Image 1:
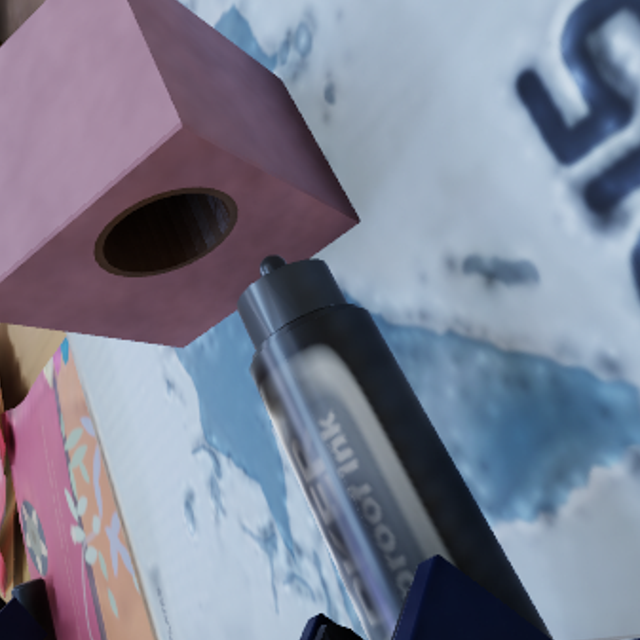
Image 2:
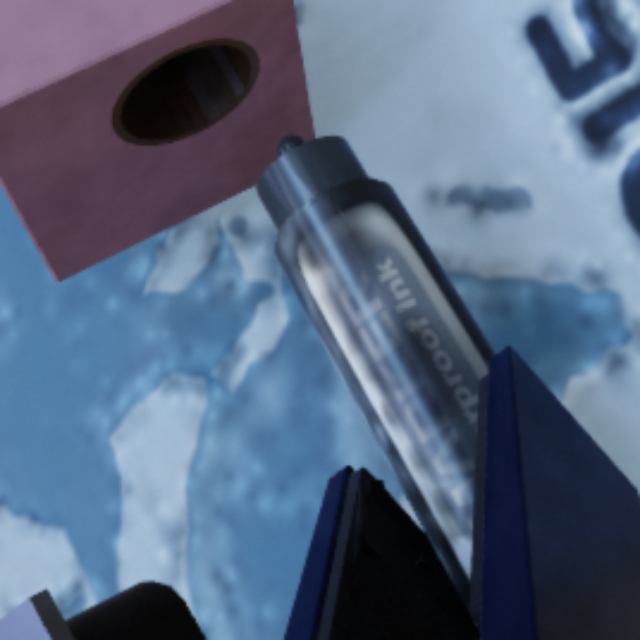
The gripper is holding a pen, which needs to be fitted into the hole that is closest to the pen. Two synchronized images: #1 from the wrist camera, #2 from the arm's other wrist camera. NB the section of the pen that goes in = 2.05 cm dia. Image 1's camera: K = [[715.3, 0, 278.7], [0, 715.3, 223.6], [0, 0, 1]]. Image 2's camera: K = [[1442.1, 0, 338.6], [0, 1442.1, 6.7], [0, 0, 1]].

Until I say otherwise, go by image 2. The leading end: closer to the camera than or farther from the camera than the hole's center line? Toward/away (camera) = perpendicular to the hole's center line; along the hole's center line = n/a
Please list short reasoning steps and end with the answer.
Image 2: leading end at (285, 138), hole at (187, 93)
Image 1: leading end at (267, 257), hole at (168, 235)
Let g be the gap along the axis, d the offset away from image 2's camera, and s the offset to the right in image 2
s ≈ 9.8 mm
In image 2 it looks 13.3 mm out along the axis: 0.85 g + 0.52 d - 0.01 s = 13.3
In image 1 it looks 13.5 mm across the axis (right is positive): 0.63 d + 0.78 s = 13.5
Solving: g = 10.1 mm, d = 9.3 mm
=> Farther
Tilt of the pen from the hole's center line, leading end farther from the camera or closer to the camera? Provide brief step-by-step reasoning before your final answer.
If it were straight, the pen would be seen about 62° from end-on
It's seen about 65° from end-on
Its tail end leans 65 - 62 = 3° farther from the camera, so its leading end points closer to the camera
=> Closer
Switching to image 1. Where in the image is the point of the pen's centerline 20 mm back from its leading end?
(322, 366)
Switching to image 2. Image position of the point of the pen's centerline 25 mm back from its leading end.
(363, 271)
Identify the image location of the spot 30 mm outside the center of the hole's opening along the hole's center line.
(273, 253)
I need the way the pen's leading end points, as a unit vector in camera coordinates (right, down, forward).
[-0.47, -0.74, 0.48]
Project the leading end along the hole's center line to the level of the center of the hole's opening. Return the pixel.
(257, 89)
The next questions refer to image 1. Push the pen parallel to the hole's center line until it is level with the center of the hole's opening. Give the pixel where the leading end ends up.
(245, 208)
